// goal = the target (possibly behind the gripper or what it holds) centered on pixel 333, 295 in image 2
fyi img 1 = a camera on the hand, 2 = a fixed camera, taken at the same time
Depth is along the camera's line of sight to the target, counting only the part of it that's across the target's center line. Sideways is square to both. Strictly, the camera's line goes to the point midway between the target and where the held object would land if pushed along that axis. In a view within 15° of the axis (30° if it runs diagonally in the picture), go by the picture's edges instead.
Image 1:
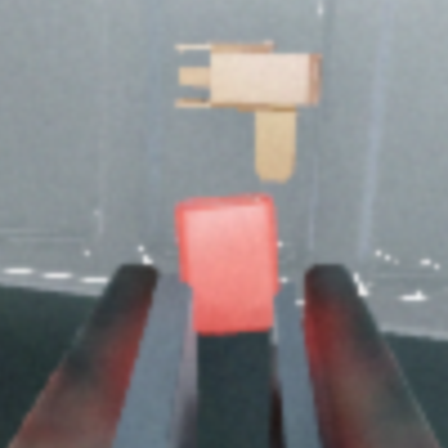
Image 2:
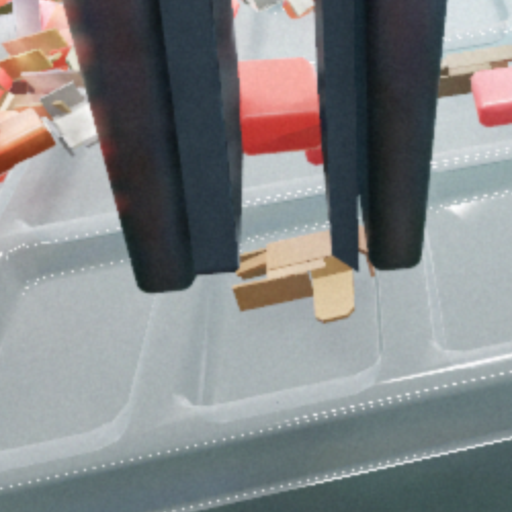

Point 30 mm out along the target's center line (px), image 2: x=265, y=54
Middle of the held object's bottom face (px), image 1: x=230, y=256
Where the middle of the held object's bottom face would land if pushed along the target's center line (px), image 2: x=335, y=328
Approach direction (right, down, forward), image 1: [0.22, -0.29, 0.93]
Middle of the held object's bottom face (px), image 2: x=278, y=126
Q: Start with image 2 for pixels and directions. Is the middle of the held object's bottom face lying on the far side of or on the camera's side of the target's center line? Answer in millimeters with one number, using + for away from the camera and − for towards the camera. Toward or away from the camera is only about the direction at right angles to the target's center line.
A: -6
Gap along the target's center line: 25 mm
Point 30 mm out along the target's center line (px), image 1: x=218, y=202
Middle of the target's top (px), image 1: x=274, y=146
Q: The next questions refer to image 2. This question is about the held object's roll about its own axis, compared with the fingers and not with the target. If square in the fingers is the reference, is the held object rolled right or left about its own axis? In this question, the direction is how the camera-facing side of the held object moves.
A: Right
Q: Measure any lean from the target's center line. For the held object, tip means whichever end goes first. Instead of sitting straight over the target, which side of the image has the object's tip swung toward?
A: Left
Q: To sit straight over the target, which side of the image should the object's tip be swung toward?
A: Right
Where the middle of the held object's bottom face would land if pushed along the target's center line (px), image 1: x=273, y=197
